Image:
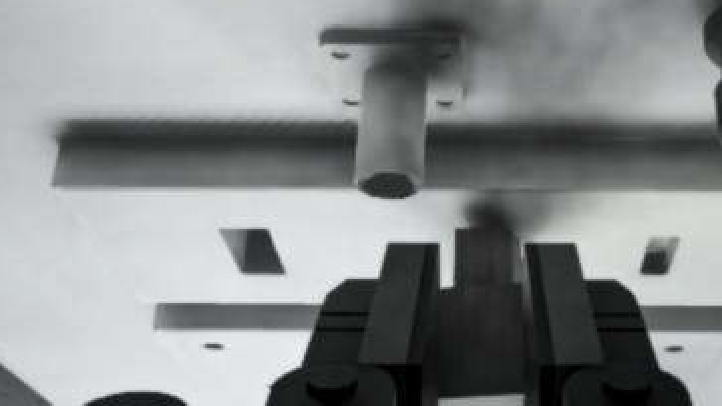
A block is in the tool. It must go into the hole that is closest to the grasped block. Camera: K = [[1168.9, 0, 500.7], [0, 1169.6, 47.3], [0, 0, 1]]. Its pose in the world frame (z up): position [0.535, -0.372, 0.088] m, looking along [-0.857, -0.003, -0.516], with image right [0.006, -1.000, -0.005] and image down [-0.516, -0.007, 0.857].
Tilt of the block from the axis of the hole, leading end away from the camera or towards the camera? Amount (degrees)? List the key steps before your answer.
Leading end at (492, 251)
20 mm back along its center line: (492, 381)
If it were straight, that would be at (491, 385)
The difference has a component of 3.3 px towards the camera
At about 1.91 px/mm, that's 3.3 / 1.91 = 1.7 mm
Its back end leans asin(1.7 / 20) = 5° that way, so its leading end points away from the camera
Answer: 5 degrees away
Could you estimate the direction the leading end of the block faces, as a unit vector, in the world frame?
[-0.09, 0.00, -1.00]
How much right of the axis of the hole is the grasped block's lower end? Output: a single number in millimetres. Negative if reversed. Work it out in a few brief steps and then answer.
Leading end at (492, 251), hole at (489, 253)
Gap along the axis ≈ 3.1 mm
Pushed straight in, it lands at (493, 232)
Its miss has a component of 3.3 px right
Scale that way ≈ 6.45 px/mm
Offset = 3.3 / 6.45 = 0.5 mm
Answer: 0.5
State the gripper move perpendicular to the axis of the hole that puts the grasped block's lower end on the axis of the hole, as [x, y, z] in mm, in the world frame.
[-8.8, 0.5, 0.0]
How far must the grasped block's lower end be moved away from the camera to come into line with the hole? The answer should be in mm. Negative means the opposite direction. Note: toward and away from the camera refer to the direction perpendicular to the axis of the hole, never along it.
8.8
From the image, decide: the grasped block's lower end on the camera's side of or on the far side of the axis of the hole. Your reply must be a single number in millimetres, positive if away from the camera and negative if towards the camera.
-8.8
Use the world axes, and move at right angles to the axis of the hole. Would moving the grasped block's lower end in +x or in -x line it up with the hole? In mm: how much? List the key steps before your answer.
Move right ≈ -0.5 mm, along [0.00, -1.00, 0.00]
Move away from the camera ≈ 8.8 mm, along [-1.00, 0.00, 0.00]
x: -0.5 × 0.0 + 8.8 × -1.0 = -8.8 mm
Answer: 8.8 mm -x
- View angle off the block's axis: 64 degrees
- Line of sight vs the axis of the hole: 69 degrees
